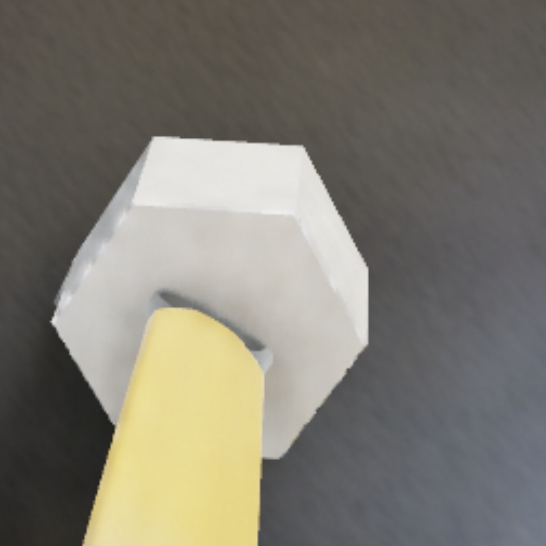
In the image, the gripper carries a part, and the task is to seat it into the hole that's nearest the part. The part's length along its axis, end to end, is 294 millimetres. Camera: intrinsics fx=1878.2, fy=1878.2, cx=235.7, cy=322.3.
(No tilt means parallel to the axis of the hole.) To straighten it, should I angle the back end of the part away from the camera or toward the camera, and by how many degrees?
Away from the camera, 3 degrees
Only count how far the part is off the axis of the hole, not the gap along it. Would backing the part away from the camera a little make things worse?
No
